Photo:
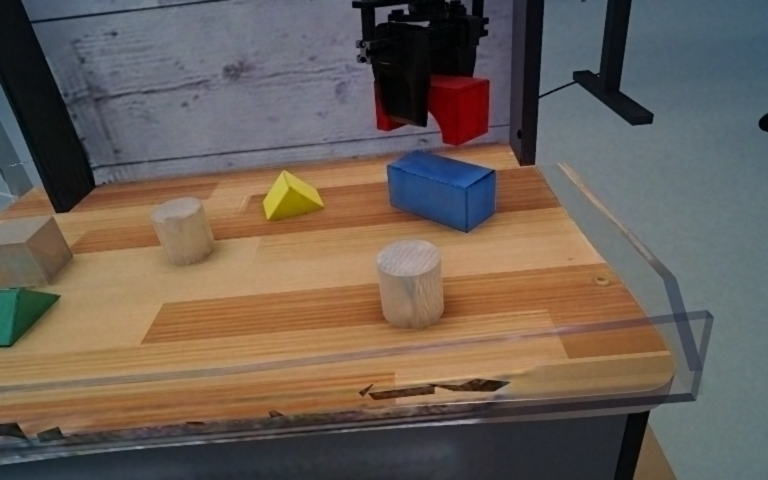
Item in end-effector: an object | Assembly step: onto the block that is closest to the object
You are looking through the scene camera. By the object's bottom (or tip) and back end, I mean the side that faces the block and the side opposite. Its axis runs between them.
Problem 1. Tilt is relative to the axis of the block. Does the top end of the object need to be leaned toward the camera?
Yes
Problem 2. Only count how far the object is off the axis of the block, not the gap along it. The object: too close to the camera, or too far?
Too far
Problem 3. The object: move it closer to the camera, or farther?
Closer
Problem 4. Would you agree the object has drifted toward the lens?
No
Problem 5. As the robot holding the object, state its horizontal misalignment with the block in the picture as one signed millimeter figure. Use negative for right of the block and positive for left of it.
+4 mm
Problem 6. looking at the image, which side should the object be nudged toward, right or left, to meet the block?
right
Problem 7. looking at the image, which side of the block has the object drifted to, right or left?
left
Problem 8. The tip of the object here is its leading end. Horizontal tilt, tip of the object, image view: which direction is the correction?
Right
